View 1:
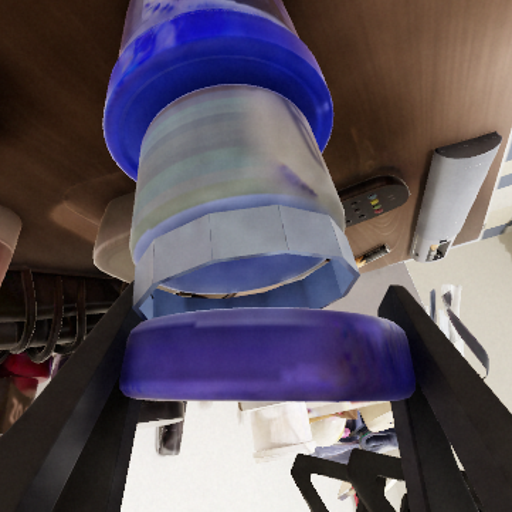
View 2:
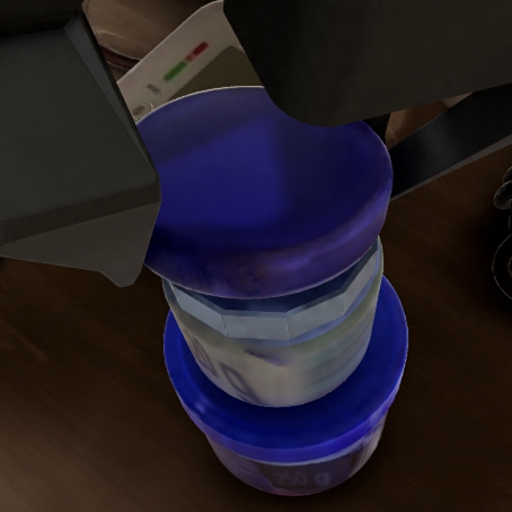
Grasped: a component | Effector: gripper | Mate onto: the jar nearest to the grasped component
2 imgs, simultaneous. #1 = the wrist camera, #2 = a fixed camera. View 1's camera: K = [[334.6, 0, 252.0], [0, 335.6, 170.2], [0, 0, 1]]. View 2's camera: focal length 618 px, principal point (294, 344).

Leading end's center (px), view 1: (267, 327)
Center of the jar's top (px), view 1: (249, 301)
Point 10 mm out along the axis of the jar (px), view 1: (256, 346)
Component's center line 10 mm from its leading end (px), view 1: (267, 378)
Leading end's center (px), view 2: (250, 207)
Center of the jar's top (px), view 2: (265, 219)
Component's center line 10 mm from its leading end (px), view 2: (250, 170)
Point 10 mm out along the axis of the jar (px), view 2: (262, 190)
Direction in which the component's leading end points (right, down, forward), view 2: [-0.05, 0.61, 0.79]
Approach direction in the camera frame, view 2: [0.04, 0.46, 0.89]
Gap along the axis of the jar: 6 mm
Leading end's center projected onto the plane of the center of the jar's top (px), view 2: (253, 225)
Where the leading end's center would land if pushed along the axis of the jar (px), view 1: (262, 299)

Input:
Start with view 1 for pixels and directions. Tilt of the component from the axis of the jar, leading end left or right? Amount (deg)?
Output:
10 degrees right

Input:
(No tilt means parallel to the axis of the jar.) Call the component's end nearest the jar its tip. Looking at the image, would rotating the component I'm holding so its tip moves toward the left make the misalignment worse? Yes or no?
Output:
No

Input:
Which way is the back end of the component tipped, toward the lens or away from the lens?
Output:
Away from the lens

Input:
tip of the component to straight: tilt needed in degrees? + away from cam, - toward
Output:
+7°

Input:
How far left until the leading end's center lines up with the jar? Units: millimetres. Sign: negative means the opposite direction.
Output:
+3

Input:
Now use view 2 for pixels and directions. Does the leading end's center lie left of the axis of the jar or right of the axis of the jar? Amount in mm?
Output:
3 mm left

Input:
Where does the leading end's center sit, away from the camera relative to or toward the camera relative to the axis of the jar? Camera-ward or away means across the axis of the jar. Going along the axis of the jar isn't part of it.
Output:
Toward

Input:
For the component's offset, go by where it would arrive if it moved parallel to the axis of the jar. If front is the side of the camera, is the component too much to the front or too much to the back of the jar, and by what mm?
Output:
Too much to the front, 1 mm.
